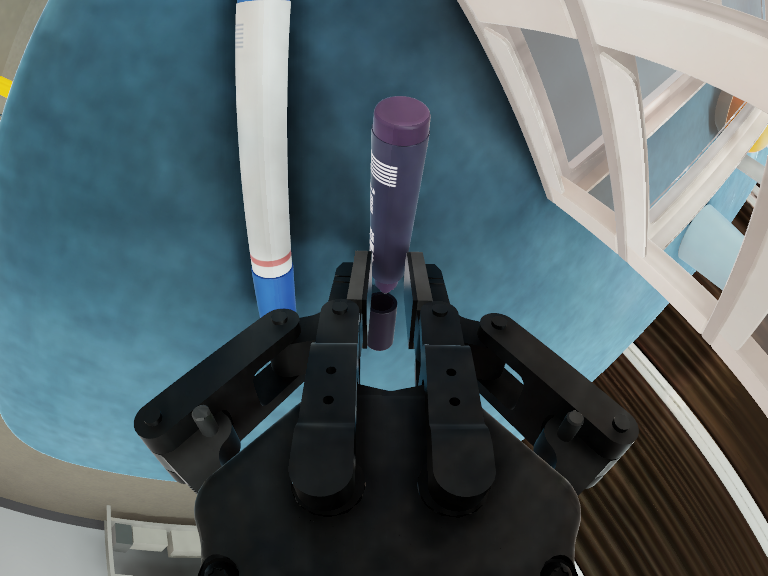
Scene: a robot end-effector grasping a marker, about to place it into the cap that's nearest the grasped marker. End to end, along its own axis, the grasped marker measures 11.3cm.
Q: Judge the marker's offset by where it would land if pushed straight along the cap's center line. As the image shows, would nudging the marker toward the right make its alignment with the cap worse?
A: Yes
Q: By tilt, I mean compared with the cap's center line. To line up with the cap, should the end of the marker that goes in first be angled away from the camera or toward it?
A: toward
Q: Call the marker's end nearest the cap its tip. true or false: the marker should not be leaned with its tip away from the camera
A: true
